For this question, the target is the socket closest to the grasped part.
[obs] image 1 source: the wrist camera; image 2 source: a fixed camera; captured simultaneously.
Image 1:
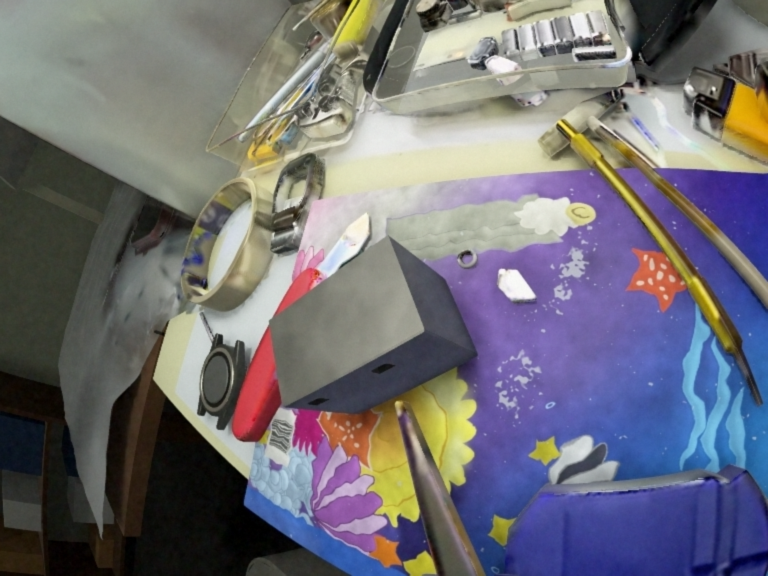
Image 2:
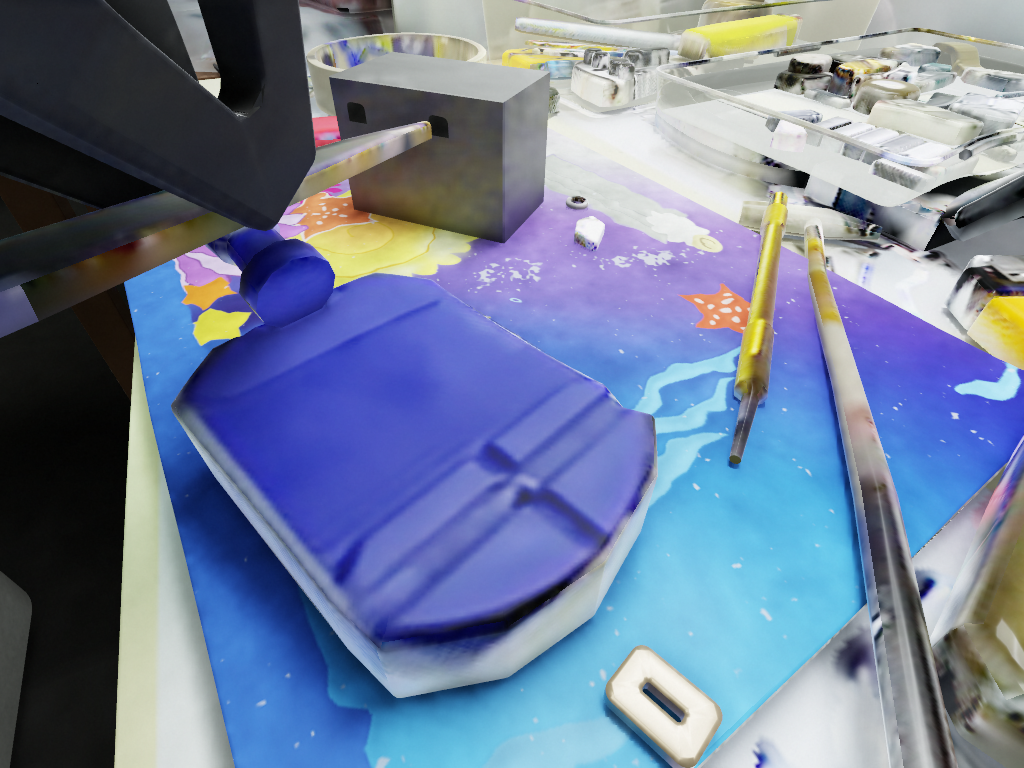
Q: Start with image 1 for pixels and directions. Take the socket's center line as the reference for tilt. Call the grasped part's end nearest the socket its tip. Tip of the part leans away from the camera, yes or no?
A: Yes

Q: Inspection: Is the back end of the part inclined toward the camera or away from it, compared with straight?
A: The back end is inclined 11° toward the camera.

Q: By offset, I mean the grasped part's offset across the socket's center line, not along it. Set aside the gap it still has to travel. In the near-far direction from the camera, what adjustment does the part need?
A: Move it farther from the camera.

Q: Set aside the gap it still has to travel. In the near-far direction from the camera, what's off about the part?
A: It's too near the camera.

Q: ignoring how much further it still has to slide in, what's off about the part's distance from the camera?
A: it's too close

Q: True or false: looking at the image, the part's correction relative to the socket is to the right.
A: False

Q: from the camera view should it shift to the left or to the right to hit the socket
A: to the left
